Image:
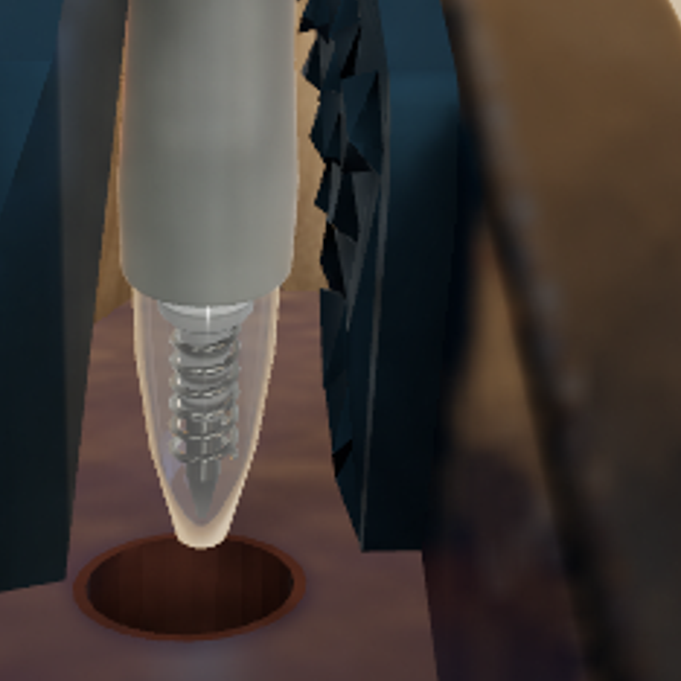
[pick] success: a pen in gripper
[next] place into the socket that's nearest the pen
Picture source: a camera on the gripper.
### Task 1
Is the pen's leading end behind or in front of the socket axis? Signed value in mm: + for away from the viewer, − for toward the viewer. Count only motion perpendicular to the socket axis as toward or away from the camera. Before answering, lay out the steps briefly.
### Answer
Leading end at [201, 531], socket at [190, 582]
Gap along the axis ≈ 2.1 mm
Pushed straight in, it lands at [201, 567]
Its miss has a component of 15.2 px away from the viewer
Scale that way ≈ 7.36 px/mm
Offset = 15.2 / 7.36 = 2.1 mm
Final answer: +2.1
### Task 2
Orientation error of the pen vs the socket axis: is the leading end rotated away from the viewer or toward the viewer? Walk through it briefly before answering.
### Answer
If it were straight, the pen would be seen about 68° from end-on
It's seen about 56° from end-on
Its tail end leans 68 - 56 = 12° toward the viewer, so its leading end points away from the viewer
Final answer: away
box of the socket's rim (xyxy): [85, 536, 294, 635]
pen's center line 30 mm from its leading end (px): [208, 74]
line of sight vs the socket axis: 66 degrees
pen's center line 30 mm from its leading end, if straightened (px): [207, 50]
